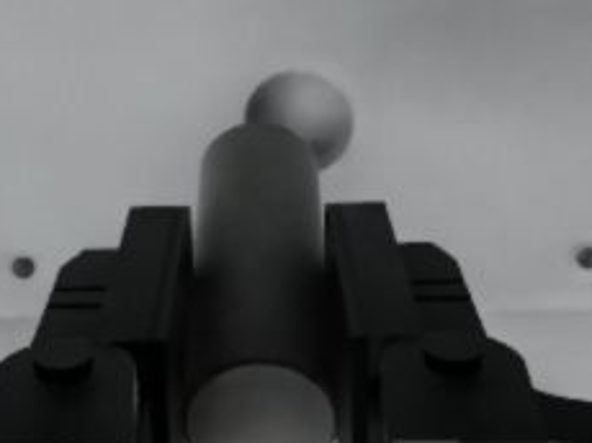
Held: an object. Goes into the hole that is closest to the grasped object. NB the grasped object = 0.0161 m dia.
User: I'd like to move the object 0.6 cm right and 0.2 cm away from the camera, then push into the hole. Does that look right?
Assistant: No. Tilt the object's rear end 12 deg towards the camera, pivoting on its leading end. Then make that move, and slide it straight in.
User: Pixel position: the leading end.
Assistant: (258, 173)
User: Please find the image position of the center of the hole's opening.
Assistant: (299, 122)
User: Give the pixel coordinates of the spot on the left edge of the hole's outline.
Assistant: (244, 122)
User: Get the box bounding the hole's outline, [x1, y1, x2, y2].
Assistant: [244, 69, 353, 174]
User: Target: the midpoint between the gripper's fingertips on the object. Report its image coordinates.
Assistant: (259, 308)
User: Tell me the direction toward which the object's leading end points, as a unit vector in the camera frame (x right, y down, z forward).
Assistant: [0.00, -0.40, 0.92]
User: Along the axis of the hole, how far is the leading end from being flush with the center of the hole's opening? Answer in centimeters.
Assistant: 2.9 cm
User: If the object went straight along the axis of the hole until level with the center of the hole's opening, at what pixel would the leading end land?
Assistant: (261, 110)
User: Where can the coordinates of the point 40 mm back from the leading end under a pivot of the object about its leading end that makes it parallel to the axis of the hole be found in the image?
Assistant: (252, 298)
